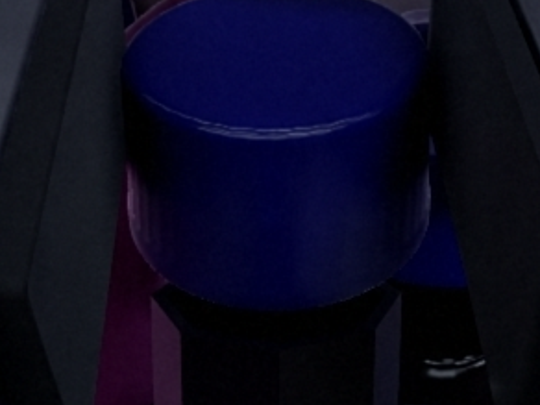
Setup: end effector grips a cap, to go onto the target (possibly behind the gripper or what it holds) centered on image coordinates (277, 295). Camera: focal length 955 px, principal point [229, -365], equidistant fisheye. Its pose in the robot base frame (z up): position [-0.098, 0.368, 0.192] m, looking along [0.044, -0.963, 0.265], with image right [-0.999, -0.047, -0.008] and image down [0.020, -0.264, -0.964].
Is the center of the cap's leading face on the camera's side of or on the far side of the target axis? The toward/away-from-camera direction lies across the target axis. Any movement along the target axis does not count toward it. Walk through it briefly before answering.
Bottom at [279, 210], target at [277, 295]
Gap along the axis ≈ 7.6 mm
Pushed straight on, it lands at [279, 279]
Its miss has a component of 16.7 px away from the camera
Scale that way ≈ 3.95 px/mm
Offset = 16.7 / 3.95 = 4.2 mm
Final answer: far side

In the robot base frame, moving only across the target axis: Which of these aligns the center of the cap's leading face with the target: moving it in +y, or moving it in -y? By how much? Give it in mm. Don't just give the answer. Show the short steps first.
Move right ≈ -0.2 mm, along [-1.00, 0.00, 0.00]
Move away from the camera ≈ -4.2 mm, along [0.00, -1.00, 0.00]
y: -0.2 × 0.0 + -4.2 × -1.0 = 4.2 mm
Final answer: 4.2 mm +y

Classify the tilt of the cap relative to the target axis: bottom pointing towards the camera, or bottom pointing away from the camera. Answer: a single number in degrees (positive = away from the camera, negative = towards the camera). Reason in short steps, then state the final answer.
If it were straight, the cap would be seen about 71° from end-on
It's seen about 49° from end-on
Its back end leans 71 - 49 = 22° towards the camera, so its bottom points away from the camera
Final answer: 22

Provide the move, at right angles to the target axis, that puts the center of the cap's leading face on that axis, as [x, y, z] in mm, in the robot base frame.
[0.2, 4.2, 0.0]

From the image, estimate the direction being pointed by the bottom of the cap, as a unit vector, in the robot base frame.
[-0.02, -0.36, -0.93]

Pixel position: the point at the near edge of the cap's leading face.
[280, 313]

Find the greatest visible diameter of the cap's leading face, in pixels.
299

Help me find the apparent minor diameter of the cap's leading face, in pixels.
183

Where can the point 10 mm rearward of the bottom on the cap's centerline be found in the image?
[277, 130]

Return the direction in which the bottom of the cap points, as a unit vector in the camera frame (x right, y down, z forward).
[0.04, 0.99, 0.10]

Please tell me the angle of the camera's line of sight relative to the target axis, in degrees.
66

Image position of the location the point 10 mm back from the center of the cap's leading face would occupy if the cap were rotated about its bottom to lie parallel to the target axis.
[279, 114]
